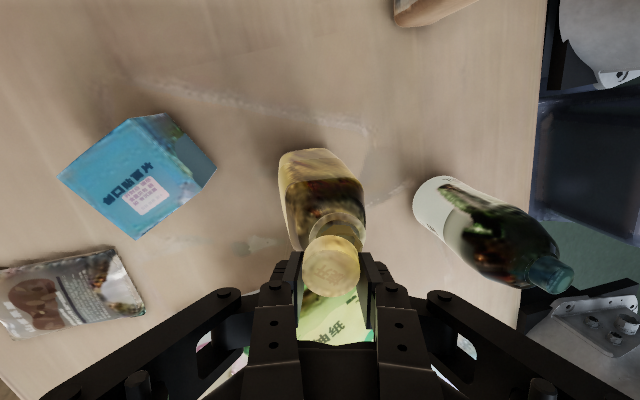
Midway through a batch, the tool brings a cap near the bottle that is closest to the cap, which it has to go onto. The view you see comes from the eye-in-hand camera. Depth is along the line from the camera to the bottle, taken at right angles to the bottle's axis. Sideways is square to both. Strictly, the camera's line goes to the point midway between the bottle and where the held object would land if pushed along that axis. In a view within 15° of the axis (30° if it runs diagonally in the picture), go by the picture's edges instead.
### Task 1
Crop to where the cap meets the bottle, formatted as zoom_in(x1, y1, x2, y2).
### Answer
zoom_in(260, 190, 400, 330)
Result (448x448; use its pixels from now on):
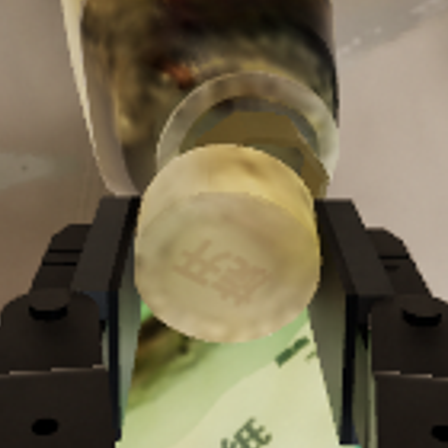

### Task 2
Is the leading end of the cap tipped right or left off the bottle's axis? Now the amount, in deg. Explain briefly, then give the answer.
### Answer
Leading end at [226, 218]
10 mm back along its center line: [229, 253]
If it were straight, that would be at [238, 252]
The difference has a component of 9.3 px left
At about 6.25 px/mm, that's 9.3 / 6.25 = 1.5 mm
Its tail end leans asin(1.5 / 10) = 9° that way, so its leading end points right
Answer: Right, 9°

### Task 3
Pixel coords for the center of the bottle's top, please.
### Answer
[263, 196]

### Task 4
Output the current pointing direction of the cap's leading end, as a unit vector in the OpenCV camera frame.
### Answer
[-0.01, -0.36, 0.93]

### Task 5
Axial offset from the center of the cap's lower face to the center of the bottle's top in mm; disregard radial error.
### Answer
5.7 mm

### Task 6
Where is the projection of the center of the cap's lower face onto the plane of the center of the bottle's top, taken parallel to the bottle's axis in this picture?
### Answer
[219, 201]

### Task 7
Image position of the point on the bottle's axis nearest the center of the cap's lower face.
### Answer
[271, 213]
